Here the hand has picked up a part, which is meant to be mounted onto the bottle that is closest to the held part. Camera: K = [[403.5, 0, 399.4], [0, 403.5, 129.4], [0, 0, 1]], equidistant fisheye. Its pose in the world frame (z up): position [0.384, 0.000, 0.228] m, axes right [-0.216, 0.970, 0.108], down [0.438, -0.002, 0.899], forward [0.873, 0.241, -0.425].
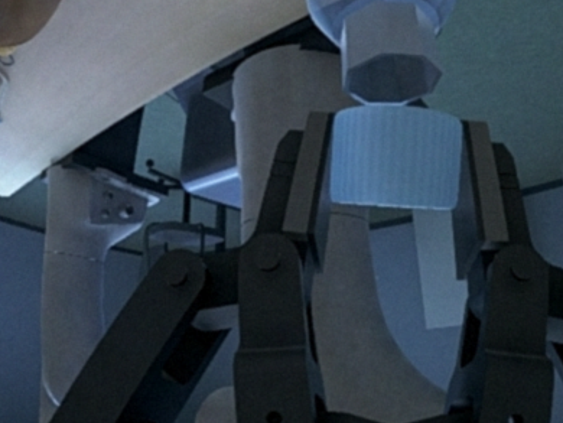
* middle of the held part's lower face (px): (398, 121)
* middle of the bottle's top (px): (392, 82)
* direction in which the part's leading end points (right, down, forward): [0.06, -0.98, 0.20]
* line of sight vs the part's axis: 77°
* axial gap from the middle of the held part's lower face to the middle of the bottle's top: 13 mm
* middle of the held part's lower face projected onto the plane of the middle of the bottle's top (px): (393, 80)

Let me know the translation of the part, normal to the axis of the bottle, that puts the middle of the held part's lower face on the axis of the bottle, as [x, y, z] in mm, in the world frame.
[0.7, -0.2, 0.0]

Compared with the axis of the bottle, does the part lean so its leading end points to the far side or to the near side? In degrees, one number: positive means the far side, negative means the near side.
-14

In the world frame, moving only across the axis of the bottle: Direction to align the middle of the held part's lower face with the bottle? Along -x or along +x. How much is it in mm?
+x, 1 mm

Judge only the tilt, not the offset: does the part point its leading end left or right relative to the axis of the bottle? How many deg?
right, 10°

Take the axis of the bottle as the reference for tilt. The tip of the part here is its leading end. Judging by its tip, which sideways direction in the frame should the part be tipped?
Left

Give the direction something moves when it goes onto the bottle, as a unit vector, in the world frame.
[0.00, 0.00, -1.00]
